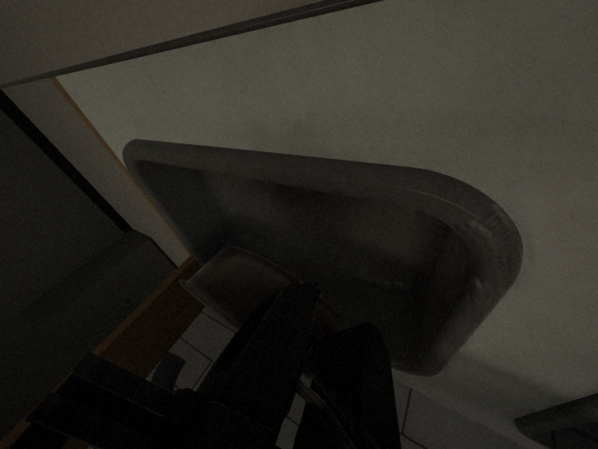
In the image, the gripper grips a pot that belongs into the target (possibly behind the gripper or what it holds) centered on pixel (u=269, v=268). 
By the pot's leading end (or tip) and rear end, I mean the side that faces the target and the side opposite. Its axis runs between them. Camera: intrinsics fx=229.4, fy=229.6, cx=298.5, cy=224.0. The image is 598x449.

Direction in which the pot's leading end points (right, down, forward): [0.52, -0.76, 0.39]

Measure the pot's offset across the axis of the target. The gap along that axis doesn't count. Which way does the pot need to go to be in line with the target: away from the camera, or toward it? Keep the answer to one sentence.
It needs to go away from the camera.

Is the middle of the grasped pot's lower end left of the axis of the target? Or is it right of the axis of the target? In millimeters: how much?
16.0 mm right
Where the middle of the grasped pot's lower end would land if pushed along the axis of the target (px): (297, 267)

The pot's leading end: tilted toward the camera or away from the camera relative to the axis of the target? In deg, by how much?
12 degrees toward

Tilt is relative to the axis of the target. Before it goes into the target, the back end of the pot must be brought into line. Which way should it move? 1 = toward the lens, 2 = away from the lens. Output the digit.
1
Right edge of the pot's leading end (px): (342, 324)
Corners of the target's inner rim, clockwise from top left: (117, 154), (518, 225), (417, 379), (212, 278)
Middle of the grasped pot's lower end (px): (286, 286)
